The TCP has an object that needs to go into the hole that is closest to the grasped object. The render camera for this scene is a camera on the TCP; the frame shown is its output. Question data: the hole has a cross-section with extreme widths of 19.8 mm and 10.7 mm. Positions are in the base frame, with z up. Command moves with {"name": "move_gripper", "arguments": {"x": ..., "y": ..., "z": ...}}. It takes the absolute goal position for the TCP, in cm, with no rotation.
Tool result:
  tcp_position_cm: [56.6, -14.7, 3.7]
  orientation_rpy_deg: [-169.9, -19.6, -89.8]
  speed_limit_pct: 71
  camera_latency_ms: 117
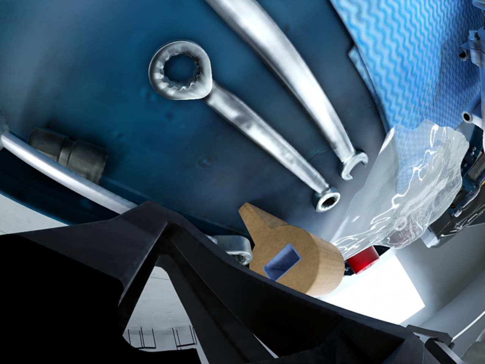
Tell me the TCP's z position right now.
3.7
